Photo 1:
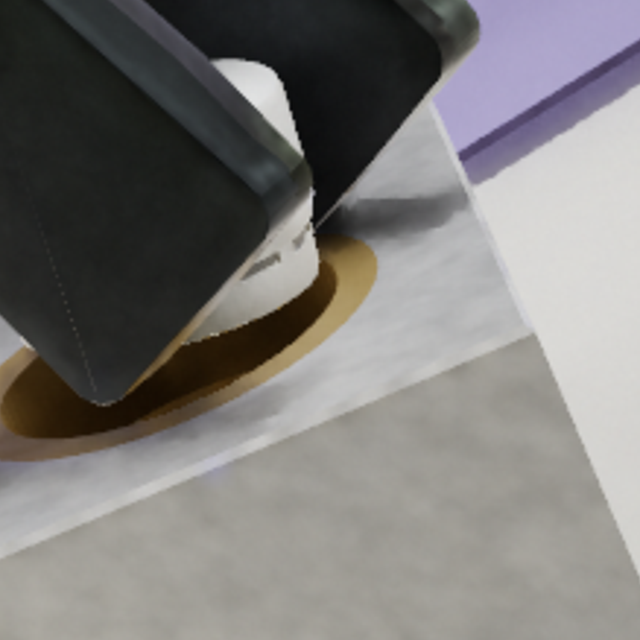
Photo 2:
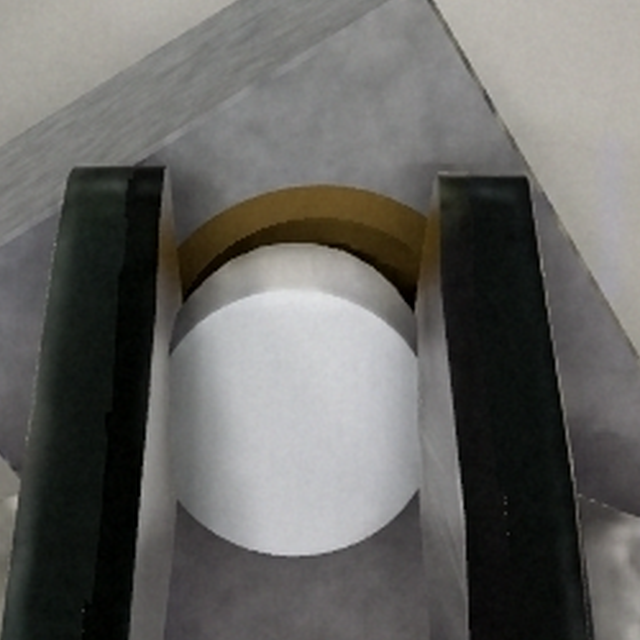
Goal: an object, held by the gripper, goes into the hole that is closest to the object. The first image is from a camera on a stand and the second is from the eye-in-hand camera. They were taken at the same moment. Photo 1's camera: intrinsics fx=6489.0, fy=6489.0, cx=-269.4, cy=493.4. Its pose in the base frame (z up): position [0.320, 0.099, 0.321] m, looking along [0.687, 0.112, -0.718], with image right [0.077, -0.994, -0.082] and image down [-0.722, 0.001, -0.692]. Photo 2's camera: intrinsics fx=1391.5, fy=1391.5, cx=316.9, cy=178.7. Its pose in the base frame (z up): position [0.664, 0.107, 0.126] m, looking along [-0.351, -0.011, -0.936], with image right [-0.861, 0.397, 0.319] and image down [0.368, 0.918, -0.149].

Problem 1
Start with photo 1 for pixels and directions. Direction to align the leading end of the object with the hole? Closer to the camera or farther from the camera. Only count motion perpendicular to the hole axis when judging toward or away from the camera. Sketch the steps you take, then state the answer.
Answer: Photo 1: leading end at [169, 300], hole at [167, 345]
Photo 2: leading end at [297, 362], hole at [314, 352]
Let g be the gap along the axis, d the offset away from photo 1's camera, and s the offset to the right in photo 1
s ≈ 1.3 mm
In photo 1 it looks 2.7 mm out along the axis: 0.94 g + 0.33 d = 2.7
In photo 2 it looks -1.6 mm across the axis (right is positive): -0.93 d - 0.38 s = -1.6
Solving: g = 2.5 mm, d = 1.2 mm
Final answer: Closer
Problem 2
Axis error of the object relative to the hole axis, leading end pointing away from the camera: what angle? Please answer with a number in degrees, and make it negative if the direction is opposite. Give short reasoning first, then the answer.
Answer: If it were straight, the object would be seen about 71° from end-on
It's seen about 73° from end-on
Its back end leans 73 - 71 = 2° farther from the camera, so its leading end points closer to the camera
Final answer: -2
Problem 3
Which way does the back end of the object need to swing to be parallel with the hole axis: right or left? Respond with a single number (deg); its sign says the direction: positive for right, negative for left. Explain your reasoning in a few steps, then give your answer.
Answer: Leading end at [169, 300]
10 mm back along its center line: [134, 161]
If it were straight, that would be at [111, 170]
The difference has a component of 25.1 px right
At about 15.09 px/mm, that's 25.1 / 15.09 = 1.7 mm
Its back end leans asin(1.7 / 10) = 10° that way, so its leading end points left
Final answer: -10
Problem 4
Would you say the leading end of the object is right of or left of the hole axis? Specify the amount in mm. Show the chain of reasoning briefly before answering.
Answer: Leading end at [169, 300], hole at [167, 345]
Gap along the axis ≈ 2.5 mm
Pushed straight in, it lands at [183, 332]
Its miss has a component of 19.6 px right
Scale that way ≈ 14.97 px/mm
Offset = 19.6 / 14.97 = 1.3 mm
Final answer: Right, 1.3 mm
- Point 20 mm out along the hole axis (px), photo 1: [51, 83]
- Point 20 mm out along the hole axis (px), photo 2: [343, 481]
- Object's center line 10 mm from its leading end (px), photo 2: [294, 408]
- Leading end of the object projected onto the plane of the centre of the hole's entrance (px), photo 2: [294, 348]
